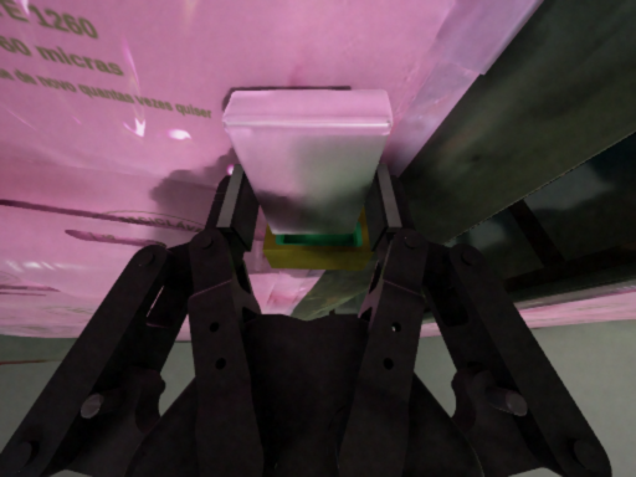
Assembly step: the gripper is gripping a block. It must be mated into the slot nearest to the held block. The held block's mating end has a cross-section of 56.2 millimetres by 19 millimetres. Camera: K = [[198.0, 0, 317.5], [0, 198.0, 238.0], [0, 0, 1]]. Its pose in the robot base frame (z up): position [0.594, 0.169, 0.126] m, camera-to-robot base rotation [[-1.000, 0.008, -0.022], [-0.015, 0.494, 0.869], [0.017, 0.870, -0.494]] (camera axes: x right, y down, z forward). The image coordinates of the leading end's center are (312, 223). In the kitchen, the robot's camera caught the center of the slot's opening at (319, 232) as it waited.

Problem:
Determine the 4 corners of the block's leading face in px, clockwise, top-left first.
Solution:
(274, 212), (351, 212), (353, 235), (272, 235)
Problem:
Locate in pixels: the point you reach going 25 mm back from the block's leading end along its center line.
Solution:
(311, 202)
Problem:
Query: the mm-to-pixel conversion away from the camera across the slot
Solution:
1.1
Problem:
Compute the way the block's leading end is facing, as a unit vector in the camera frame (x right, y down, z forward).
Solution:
[0.00, 0.43, 0.90]
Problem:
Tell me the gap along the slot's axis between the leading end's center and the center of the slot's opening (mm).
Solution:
13
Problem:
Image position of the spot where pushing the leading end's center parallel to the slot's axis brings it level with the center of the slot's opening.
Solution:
(312, 233)
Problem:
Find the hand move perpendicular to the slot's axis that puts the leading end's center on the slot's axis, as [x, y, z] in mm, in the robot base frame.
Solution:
[-4.6, 0.0, -0.4]
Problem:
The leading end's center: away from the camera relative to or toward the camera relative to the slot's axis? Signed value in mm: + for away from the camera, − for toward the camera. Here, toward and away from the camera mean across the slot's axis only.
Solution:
-1
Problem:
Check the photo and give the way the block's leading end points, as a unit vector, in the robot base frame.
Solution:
[-0.01, 1.00, -0.07]
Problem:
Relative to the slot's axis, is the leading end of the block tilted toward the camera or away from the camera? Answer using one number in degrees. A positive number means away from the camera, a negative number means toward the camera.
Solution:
4
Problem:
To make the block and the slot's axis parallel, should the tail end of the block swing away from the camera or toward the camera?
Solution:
away
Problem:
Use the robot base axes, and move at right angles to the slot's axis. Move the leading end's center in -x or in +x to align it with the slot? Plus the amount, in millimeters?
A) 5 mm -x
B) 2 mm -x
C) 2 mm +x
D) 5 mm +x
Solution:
A
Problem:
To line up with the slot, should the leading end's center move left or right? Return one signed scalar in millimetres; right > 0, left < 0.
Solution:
5
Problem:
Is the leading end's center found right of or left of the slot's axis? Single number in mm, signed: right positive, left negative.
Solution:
-5
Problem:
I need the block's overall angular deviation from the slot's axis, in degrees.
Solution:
4
